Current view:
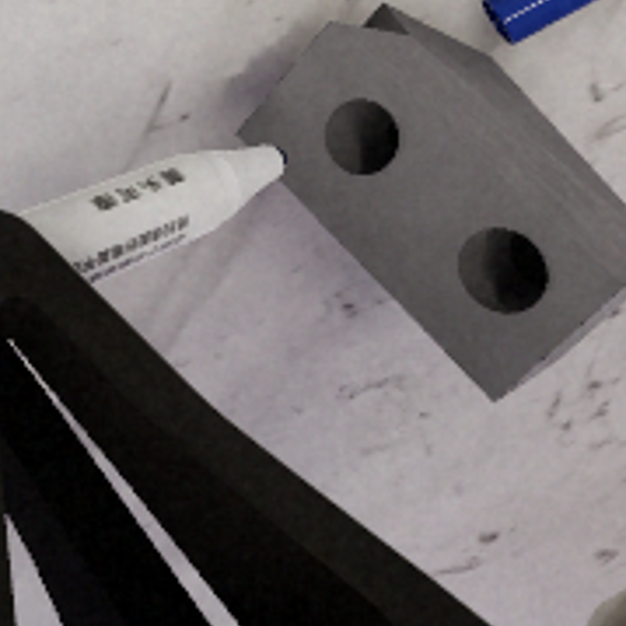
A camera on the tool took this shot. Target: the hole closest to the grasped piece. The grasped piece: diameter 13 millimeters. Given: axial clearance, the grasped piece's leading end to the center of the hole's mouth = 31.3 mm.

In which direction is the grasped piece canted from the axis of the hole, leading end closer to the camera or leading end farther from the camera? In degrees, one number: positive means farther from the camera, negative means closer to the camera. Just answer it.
-7.5
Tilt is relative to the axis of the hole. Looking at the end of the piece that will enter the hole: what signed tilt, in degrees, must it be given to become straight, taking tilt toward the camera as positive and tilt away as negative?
-7.5°
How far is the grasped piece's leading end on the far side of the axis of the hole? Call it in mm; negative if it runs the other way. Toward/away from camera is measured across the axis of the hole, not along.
+1.3
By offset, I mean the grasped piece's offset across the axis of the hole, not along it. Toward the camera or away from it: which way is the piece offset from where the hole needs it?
Away
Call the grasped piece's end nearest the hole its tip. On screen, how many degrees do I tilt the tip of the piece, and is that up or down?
11.6°, down
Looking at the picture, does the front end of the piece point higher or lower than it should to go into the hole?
higher
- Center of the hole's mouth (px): (360, 136)
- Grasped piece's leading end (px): (285, 155)
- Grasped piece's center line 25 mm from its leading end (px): (201, 190)
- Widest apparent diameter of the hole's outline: 77 px
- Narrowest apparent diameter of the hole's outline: 73 px
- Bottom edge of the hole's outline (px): (363, 175)
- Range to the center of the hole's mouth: 21.8 cm
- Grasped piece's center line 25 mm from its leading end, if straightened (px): (214, 158)
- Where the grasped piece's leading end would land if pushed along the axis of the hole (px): (355, 152)
